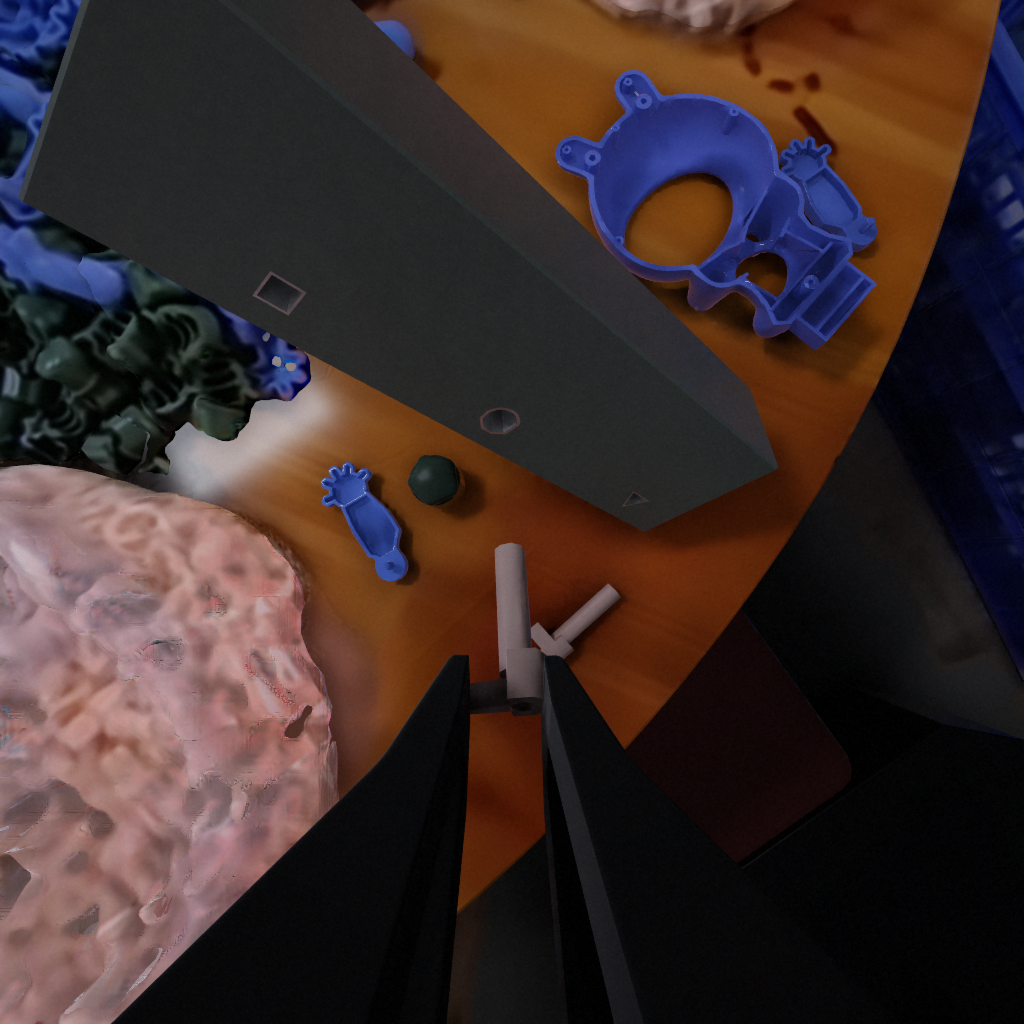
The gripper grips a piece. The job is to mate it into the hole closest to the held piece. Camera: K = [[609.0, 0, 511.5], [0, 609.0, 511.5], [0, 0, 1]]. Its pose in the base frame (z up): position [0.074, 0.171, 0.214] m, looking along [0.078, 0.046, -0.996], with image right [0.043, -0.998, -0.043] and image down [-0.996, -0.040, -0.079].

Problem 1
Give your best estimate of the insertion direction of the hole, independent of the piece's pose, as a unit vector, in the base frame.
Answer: [0.89, 0.12, -0.45]

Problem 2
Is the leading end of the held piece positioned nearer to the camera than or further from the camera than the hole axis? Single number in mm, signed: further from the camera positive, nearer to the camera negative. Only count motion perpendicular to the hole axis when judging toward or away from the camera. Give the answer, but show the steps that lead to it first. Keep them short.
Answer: Leading end at (509, 551), hole at (499, 421)
Gap along the axis ≈ 32.5 mm
Pushed straight in, it lands at (500, 428)
Its miss has a component of 7.4 px further from the camera
Scale that way ≈ 2.77 px/mm
Offset = 7.4 / 2.77 = 2.7 mm
Final answer: 2.7

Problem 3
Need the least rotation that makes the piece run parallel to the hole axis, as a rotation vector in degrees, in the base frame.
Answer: [1, -6, 1]

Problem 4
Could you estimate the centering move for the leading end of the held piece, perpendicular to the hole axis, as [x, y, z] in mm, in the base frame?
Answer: [1.2, 0.1, 2.4]

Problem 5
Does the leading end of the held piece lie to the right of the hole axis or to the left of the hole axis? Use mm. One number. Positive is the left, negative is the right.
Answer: -0.1

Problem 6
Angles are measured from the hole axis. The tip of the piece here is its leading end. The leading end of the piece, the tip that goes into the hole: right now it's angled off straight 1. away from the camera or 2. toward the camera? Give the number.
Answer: 1

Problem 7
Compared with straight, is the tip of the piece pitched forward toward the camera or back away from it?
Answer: The tip is pitched back away from the camera.

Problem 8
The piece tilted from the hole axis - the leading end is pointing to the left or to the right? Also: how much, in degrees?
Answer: Right, 1 degree

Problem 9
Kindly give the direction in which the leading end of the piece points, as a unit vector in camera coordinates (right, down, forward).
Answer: [-0.05, -0.79, 0.61]

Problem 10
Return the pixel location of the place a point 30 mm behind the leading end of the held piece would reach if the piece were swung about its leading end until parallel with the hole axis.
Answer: (520, 698)
